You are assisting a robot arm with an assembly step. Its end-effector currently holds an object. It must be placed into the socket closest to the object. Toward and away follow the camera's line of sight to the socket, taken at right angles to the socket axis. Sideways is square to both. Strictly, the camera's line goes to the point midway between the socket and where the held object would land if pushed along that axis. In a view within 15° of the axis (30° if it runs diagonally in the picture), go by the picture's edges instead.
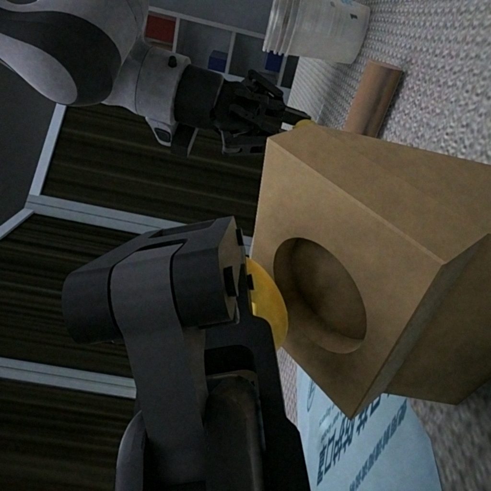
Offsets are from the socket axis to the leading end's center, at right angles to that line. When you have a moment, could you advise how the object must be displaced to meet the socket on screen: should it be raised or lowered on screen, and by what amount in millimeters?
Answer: Lowered, 11 mm
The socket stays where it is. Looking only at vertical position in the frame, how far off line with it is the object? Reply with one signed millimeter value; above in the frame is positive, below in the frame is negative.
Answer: +11 mm
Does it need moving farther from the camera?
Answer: No.
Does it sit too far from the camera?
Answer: Yes.
